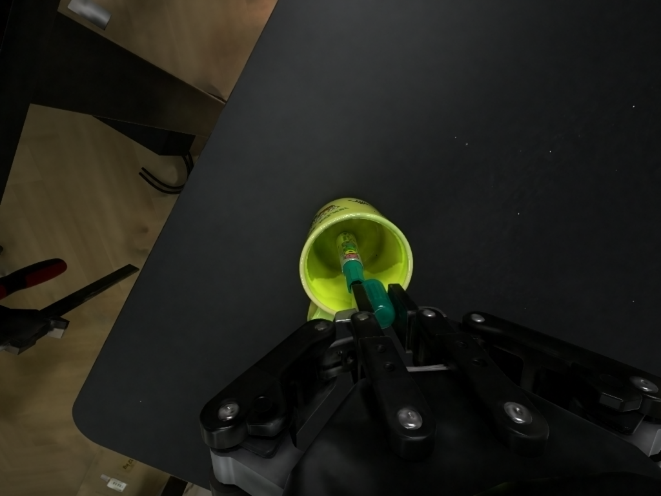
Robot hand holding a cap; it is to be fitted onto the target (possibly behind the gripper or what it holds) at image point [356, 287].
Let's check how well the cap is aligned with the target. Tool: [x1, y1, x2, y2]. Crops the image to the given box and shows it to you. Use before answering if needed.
[320, 260, 420, 360]
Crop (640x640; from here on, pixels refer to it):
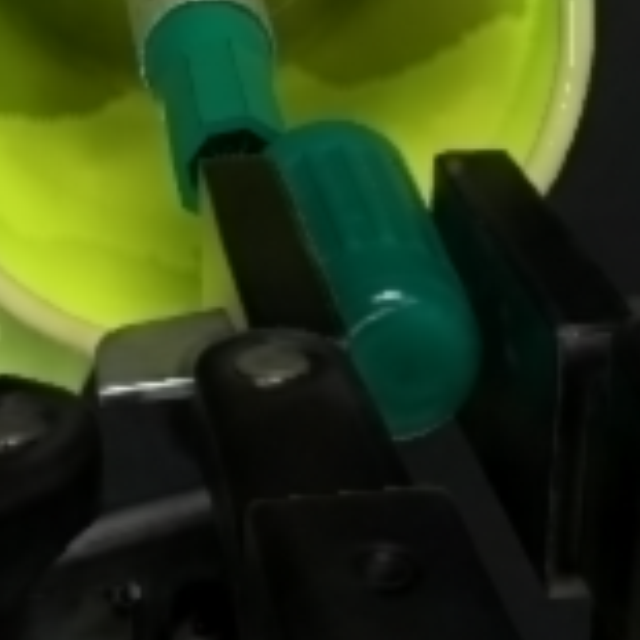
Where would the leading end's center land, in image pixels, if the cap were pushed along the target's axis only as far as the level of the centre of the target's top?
(315, 169)
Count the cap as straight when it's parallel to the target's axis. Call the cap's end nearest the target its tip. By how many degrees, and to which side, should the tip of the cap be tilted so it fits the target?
2° to the right
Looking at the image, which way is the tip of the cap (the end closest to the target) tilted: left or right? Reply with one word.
left
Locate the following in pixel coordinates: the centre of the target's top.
(235, 173)
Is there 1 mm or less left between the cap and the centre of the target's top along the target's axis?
no
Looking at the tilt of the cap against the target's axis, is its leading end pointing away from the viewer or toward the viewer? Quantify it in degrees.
1 deg away
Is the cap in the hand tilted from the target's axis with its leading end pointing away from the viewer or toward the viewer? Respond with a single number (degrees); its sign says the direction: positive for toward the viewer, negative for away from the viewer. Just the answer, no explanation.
-1
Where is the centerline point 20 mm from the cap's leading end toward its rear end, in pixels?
(367, 297)
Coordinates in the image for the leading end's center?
(326, 201)
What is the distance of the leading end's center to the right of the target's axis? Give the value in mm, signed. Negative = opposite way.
8
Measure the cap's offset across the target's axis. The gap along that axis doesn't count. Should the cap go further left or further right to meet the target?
left
